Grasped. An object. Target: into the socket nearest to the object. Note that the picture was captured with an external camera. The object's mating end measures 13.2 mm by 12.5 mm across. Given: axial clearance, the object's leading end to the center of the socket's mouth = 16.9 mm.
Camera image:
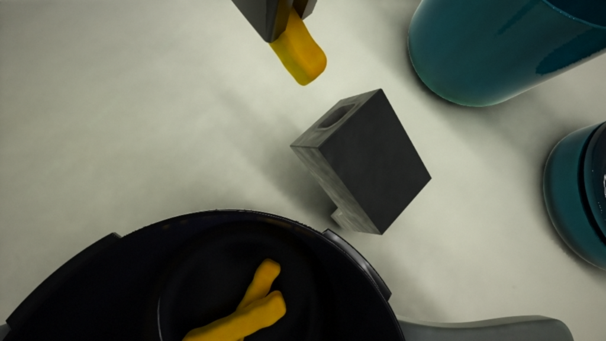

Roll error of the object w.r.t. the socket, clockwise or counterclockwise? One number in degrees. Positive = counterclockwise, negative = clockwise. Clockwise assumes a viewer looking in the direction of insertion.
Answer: 8

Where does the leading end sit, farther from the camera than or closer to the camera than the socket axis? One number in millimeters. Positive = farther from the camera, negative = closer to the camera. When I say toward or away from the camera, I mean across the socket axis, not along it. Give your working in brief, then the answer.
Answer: Leading end at (315, 79), socket at (335, 116)
Gap along the axis ≈ 16.9 mm
Pushed straight in, it lands at (338, 113)
Its miss has a component of 0.6 px farther from the camera
Scale that way ≈ 0.59 px/mm
Offset = 0.6 / 0.59 = 1.0 mm
Final answer: 1.0

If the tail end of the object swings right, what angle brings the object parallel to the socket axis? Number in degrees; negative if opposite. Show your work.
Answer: Leading end at (315, 79)
10 mm back along its center line: (301, 56)
If it were straight, that would be at (300, 56)
The difference has a component of 0.9 px right
At about 2.7 px/mm, that's 0.9 / 2.7 = 0.3 mm
Its tail end leans asin(0.3 / 10) = 2° that way, so its leading end points left
Final answer: -2
